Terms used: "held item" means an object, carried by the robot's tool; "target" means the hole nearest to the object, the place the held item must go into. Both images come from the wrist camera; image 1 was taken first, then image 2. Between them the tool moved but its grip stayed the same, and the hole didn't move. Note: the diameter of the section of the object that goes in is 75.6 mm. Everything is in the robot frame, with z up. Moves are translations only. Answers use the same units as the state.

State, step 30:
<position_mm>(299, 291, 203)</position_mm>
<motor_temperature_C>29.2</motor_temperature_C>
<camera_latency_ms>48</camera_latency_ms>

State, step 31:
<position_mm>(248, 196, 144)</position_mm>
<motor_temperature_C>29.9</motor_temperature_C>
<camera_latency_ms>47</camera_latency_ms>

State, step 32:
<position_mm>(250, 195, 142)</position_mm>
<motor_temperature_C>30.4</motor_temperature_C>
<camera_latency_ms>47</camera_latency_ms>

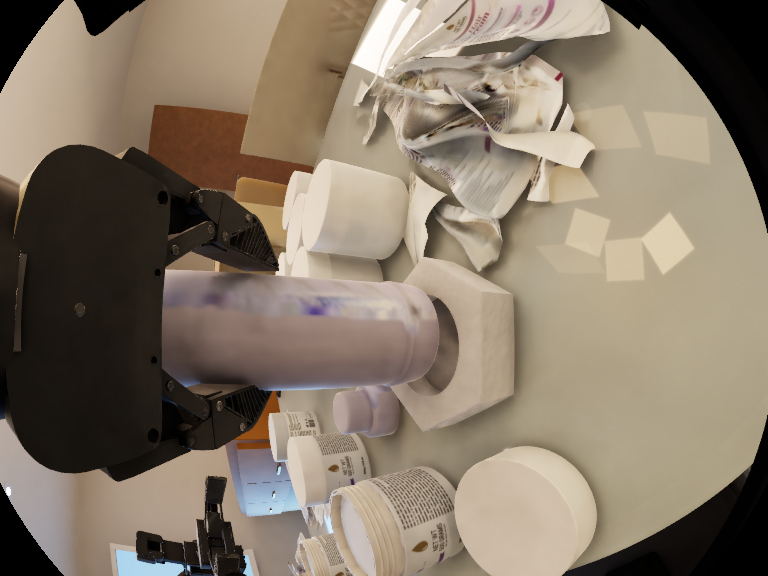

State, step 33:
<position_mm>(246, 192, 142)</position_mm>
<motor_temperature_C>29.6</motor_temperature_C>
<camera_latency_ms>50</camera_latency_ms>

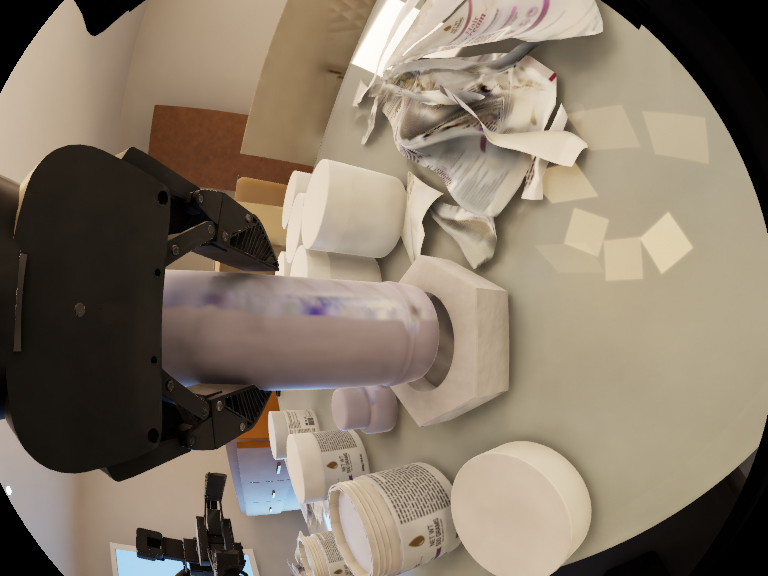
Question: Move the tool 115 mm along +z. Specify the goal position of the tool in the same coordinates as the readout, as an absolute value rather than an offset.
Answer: (246, 192, 257)
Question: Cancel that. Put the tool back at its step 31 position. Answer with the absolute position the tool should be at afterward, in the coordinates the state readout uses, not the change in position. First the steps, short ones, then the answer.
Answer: Now at (246, 192, 142)
Move by (2, 4, 2)
x: 246 + 2 = 248
y: 192 + 4 = 196
z: 142 + 2 = 144
Answer: (248, 196, 144)
